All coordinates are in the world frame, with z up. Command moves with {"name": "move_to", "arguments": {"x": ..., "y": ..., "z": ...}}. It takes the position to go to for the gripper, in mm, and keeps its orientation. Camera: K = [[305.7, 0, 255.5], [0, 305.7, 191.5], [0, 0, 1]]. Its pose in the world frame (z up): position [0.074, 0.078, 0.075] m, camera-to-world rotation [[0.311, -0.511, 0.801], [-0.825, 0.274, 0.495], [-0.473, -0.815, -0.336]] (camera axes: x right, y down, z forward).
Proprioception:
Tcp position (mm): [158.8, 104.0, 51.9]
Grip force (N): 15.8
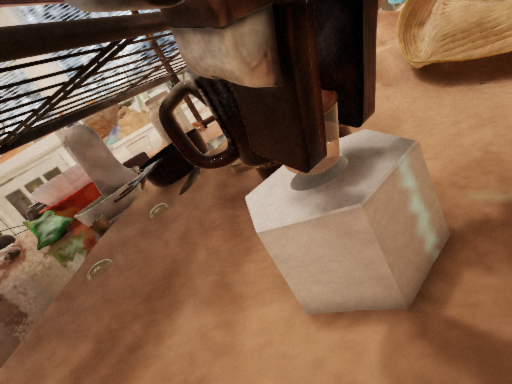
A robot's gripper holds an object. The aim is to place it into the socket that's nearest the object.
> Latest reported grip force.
15.8 N
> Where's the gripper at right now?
[158.8, 104.0, 51.9]
